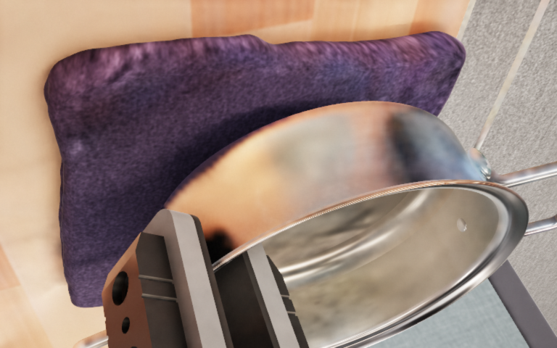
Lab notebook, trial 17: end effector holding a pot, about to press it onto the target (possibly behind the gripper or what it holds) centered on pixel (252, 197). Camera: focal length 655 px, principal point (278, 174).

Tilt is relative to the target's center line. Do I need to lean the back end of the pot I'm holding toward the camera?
Yes.

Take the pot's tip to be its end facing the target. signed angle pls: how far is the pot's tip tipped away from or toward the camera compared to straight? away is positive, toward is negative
-3.0°

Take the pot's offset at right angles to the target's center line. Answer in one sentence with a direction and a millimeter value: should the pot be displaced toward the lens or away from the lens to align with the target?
It should be displaced 6 mm away from the lens.

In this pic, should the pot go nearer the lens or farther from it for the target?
Farther

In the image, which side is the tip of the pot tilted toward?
Right

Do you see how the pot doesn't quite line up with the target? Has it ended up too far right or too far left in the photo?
It's ended up too far right.

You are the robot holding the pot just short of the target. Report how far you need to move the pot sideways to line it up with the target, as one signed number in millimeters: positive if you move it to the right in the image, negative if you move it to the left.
-13 mm

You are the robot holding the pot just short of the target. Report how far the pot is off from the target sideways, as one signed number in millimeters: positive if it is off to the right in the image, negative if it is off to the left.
+13 mm
